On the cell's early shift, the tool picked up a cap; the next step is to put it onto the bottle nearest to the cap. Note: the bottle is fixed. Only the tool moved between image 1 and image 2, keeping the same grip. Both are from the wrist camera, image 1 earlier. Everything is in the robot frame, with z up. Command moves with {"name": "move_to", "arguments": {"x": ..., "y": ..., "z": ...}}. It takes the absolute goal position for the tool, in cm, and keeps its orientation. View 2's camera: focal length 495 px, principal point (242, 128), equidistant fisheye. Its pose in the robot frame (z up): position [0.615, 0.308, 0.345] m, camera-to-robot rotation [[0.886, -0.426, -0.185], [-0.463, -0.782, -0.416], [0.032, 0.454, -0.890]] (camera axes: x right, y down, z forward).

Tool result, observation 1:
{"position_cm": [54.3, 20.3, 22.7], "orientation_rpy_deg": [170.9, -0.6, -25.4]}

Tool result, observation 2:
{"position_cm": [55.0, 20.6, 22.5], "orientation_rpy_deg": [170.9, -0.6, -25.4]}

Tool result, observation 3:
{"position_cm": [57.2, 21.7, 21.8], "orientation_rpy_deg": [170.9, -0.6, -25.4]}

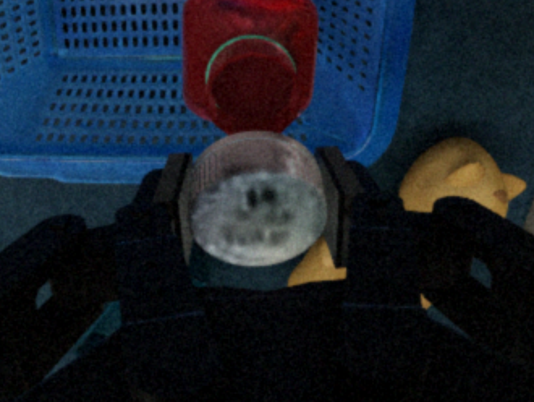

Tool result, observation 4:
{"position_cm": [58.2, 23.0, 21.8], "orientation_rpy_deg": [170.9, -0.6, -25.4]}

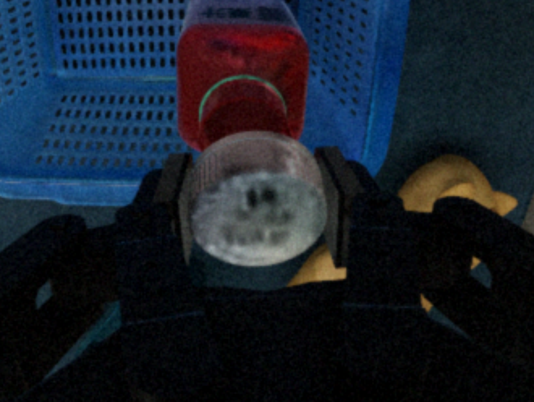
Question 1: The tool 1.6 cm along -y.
{"name": "move_to", "arguments": {"x": 58.2, "y": 21.4, "z": 21.8}}
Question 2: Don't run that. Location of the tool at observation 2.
[55.0, 20.6, 22.5]
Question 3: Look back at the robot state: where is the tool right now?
[58.2, 23.0, 21.8]
